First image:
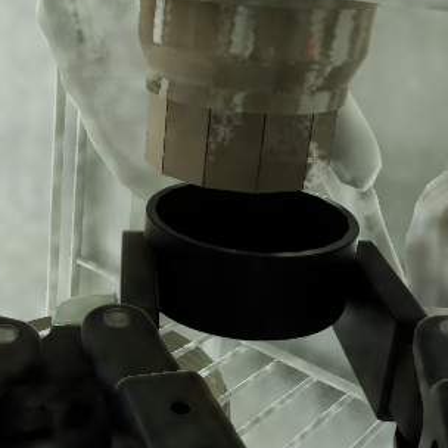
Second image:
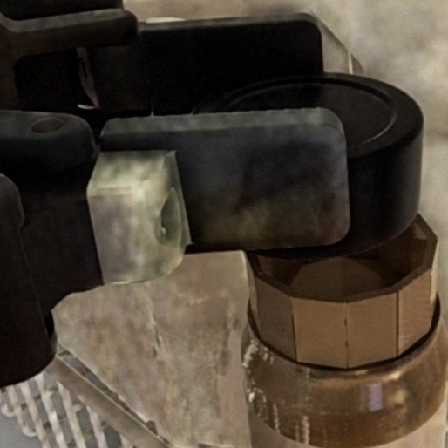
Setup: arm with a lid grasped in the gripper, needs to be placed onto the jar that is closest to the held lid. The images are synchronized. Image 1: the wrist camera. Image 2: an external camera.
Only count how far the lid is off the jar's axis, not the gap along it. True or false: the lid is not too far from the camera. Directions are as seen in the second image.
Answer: False
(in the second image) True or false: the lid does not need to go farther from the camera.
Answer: True
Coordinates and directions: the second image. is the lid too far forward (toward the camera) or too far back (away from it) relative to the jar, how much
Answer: too far back, 3.0 mm
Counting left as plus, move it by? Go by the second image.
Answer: -6.2 mm
